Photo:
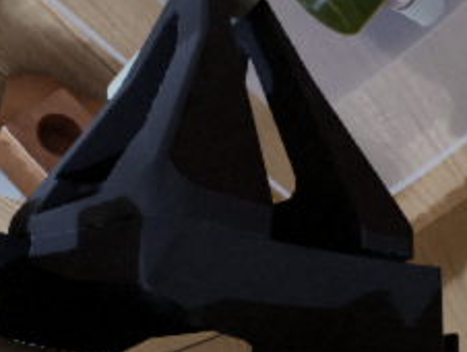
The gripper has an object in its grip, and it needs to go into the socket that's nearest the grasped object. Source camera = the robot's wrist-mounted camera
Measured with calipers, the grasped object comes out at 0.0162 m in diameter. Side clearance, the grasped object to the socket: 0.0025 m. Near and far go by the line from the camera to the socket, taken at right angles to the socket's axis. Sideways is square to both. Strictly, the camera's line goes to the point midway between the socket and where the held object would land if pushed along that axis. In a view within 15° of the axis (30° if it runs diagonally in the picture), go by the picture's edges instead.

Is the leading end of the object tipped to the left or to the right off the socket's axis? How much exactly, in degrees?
left, 4 degrees
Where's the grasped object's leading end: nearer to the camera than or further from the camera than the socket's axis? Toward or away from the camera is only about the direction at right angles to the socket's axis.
nearer
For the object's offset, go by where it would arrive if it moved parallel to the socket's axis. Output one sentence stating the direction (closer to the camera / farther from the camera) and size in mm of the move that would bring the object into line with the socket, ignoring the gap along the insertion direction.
Move it 16.8 mm farther from the camera.
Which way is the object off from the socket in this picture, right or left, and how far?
Right, 12.8 mm
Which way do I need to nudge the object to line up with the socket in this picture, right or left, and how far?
Left, 12.8 mm
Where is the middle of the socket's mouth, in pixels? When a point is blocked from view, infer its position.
[60, 134]
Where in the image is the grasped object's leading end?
[128, 101]
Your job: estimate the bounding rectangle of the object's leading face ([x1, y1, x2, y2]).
[106, 81, 150, 123]
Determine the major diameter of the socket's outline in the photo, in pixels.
50 px
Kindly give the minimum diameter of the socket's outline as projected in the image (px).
40 px
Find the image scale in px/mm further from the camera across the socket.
1.9
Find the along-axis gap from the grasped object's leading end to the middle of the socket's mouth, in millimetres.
60.5 mm
